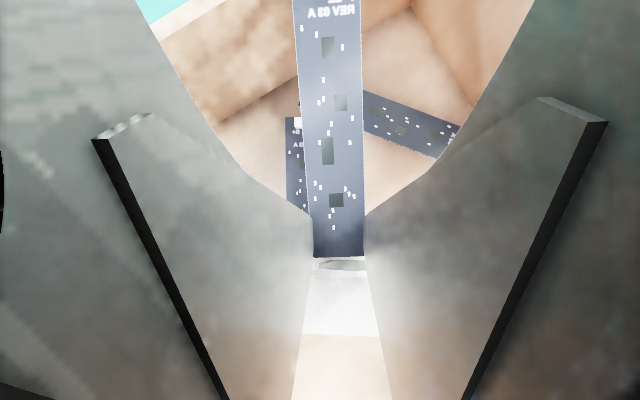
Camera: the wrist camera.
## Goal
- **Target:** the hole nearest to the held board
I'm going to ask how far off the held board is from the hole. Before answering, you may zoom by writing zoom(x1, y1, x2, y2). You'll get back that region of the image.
zoom(180, 60, 440, 320)
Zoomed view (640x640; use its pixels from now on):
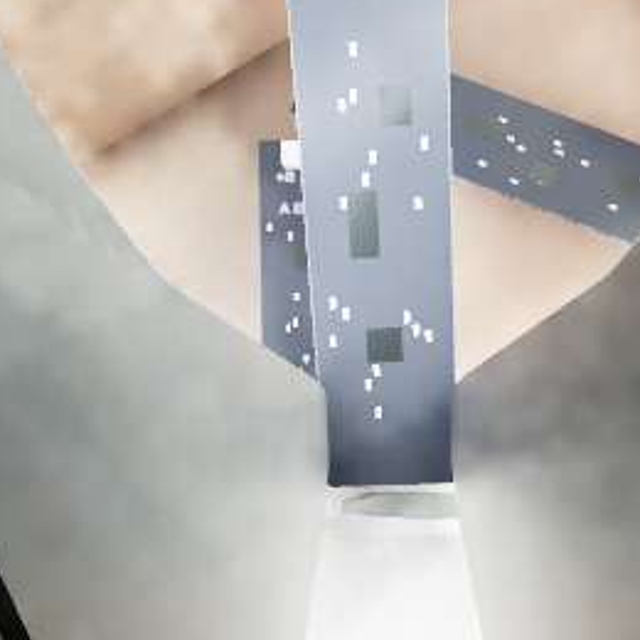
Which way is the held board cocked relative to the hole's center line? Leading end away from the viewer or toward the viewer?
Toward
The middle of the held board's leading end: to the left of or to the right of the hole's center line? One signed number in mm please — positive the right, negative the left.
-7.3
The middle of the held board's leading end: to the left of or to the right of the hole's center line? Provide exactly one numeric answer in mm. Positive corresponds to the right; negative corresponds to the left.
-7.3
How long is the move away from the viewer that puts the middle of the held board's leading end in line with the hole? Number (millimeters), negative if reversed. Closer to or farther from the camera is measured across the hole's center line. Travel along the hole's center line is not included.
-1.0
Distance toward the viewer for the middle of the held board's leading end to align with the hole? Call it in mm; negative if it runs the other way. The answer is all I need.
1.0
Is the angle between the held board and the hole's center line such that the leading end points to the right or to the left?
Right
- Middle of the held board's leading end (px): (391, 484)
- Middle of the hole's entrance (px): (439, 506)
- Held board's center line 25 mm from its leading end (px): (383, 323)
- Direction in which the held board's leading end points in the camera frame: [0.06, 0.96, 0.29]
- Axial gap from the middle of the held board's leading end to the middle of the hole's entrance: 2.7 mm
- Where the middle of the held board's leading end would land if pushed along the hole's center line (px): (391, 499)
